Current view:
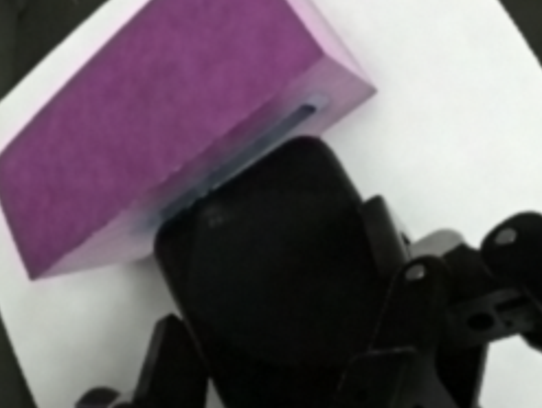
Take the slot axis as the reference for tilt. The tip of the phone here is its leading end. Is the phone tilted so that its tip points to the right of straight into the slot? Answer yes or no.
yes
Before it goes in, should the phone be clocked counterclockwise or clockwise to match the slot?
counterclockwise
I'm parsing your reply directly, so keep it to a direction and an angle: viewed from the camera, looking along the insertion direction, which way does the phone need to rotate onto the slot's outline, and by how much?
counterclockwise 7°
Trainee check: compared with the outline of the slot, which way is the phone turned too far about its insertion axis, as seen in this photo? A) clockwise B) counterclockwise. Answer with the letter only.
A
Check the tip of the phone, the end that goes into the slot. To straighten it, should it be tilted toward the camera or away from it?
Toward the camera
